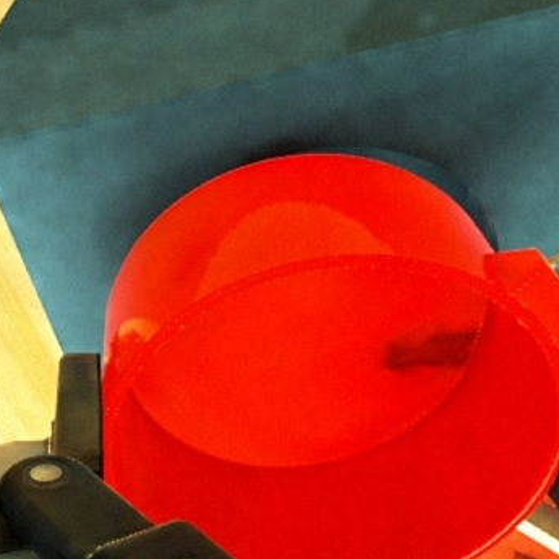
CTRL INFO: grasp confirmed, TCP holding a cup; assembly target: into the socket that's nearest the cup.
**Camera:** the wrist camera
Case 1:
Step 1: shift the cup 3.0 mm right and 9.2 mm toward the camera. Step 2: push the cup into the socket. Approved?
Not yet. That move goes the wrong way. Tilt the cup's back end 12.1° away from the camera, pivoting on its leading end. Shift the cup 3.0 mm right and 9.2 mm away from the camera. Then guide it straight in.

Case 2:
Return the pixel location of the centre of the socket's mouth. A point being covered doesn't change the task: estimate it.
(306, 298)

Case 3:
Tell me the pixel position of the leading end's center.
(296, 324)

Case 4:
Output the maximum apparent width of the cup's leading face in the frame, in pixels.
389 px

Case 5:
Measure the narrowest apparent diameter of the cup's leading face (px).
307 px

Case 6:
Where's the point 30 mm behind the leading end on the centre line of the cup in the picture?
(323, 432)

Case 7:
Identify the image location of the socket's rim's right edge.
(499, 251)

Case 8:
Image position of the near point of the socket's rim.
(272, 157)

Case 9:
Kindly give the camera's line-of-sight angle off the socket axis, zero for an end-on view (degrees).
47.4°

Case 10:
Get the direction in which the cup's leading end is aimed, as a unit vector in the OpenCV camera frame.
[0.02, -0.59, 0.81]

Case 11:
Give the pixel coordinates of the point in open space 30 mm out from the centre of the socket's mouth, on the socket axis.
(336, 417)

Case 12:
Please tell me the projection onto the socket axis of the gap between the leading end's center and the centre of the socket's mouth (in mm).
14.1 mm

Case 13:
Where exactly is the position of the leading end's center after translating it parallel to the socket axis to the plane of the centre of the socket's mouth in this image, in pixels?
(283, 271)

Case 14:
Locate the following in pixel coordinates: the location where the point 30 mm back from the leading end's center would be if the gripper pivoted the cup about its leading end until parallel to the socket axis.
(328, 457)

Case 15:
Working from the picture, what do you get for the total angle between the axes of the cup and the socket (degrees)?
12.1°
